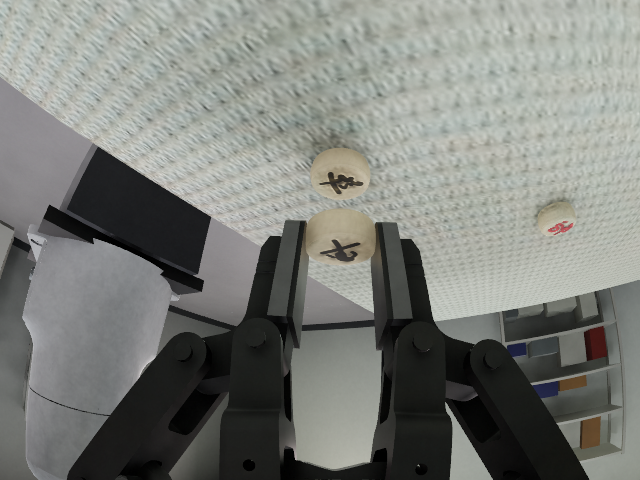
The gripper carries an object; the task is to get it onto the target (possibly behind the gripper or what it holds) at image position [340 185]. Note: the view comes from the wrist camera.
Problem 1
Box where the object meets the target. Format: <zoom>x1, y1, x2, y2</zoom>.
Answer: <zoom>270, 110, 430, 270</zoom>
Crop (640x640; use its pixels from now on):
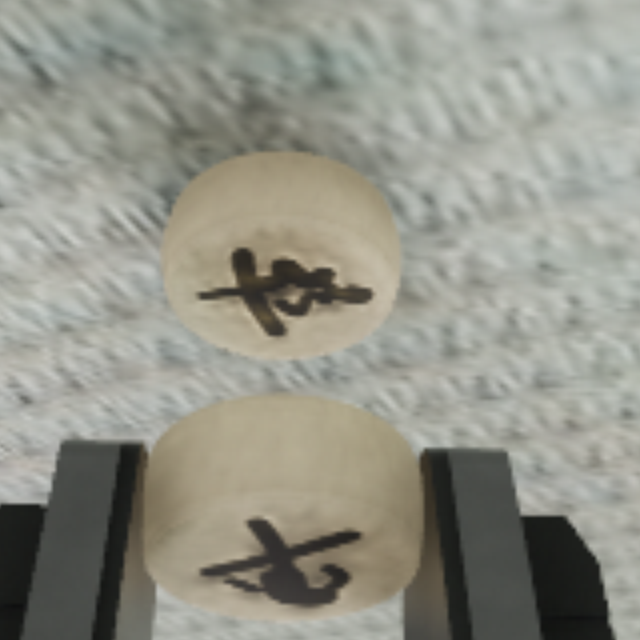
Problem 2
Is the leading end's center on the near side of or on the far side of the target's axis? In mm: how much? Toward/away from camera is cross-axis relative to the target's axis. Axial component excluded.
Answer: Near side, 6 mm
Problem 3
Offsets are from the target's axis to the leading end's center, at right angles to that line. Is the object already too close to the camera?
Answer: Yes
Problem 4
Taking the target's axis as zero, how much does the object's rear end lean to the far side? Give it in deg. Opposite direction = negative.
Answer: -1
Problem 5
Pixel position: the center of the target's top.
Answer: (280, 300)
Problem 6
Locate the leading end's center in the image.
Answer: (282, 462)
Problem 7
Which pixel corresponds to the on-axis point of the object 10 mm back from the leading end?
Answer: (281, 563)
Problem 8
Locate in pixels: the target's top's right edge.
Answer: (396, 303)
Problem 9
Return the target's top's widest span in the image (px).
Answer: 228 px
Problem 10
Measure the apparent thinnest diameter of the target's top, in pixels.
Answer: 139 px
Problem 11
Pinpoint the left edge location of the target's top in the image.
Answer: (164, 298)
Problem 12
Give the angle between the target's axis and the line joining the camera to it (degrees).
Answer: 53 deg
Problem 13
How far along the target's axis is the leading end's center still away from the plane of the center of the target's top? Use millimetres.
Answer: 23 mm
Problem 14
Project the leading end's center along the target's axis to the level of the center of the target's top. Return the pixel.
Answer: (287, 261)
